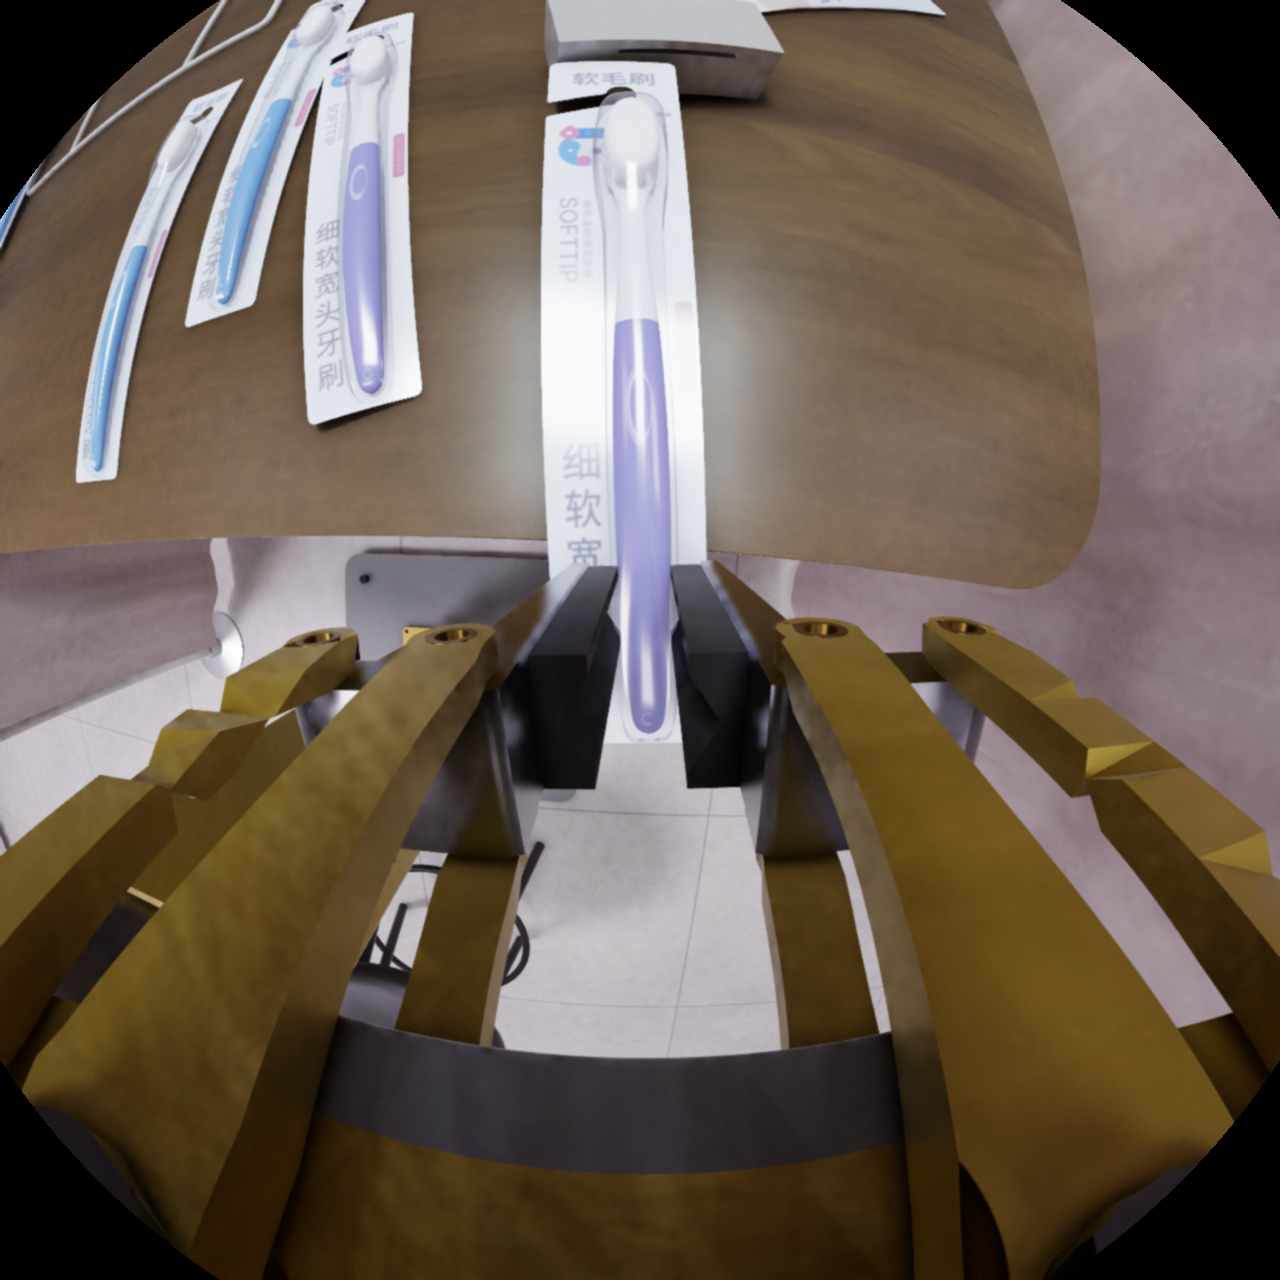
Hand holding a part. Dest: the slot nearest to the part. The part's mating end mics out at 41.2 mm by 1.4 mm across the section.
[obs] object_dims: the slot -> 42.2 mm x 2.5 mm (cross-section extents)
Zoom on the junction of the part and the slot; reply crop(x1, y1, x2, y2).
crop(330, 10, 880, 560)
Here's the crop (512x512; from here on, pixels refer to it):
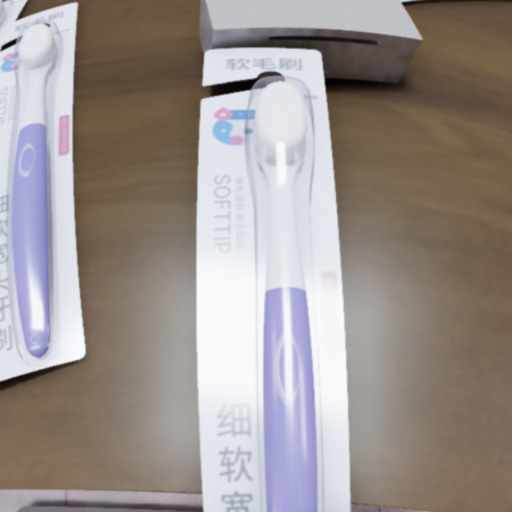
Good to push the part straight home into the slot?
No. Tilt the part's rear end 8.9 deg to the right, pivoting on its leading end. Turn it 4.7 deg clockwise, as seen from its rear end. Shift the part 22.6 mm to the right and 6.6 mm away from the viewer. Then push it straight in.
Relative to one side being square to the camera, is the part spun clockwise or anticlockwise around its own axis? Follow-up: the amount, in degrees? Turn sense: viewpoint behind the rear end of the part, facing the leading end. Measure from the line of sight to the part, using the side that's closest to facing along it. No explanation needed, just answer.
3.2 deg clockwise
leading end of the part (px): [262, 48]
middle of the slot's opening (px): [325, 38]
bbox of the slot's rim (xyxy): [268, 35, 379, 44]
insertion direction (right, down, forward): [-0.19, -0.96, -0.20]
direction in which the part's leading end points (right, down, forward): [-0.04, -0.97, -0.23]
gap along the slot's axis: 3.7 mm
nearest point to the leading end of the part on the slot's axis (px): [327, 44]
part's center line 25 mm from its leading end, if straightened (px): [275, 87]
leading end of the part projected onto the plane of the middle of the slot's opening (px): [261, 43]
